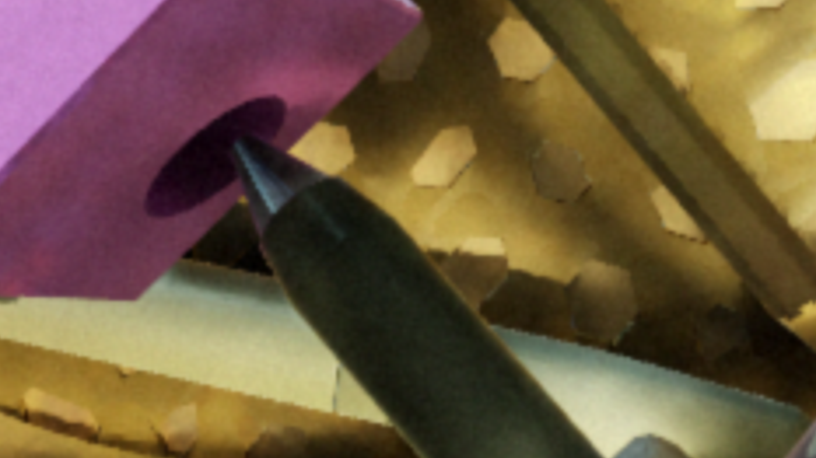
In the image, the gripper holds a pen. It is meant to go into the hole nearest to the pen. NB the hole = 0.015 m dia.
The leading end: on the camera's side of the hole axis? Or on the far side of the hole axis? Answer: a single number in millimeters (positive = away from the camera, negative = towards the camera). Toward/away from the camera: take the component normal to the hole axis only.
-0.2
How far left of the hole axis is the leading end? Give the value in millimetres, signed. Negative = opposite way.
-2.4
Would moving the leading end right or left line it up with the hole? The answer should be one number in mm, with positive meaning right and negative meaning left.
-2.4
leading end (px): (239, 141)
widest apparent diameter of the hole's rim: 177 px
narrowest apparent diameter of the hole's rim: 60 px
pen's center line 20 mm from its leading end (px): (389, 317)
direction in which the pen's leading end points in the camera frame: [-0.62, -0.73, 0.29]
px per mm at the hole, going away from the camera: 4.0
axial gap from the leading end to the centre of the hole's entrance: 0.3 mm
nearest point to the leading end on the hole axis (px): (218, 160)
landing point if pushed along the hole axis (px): (237, 138)
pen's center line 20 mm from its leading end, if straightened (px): (388, 318)
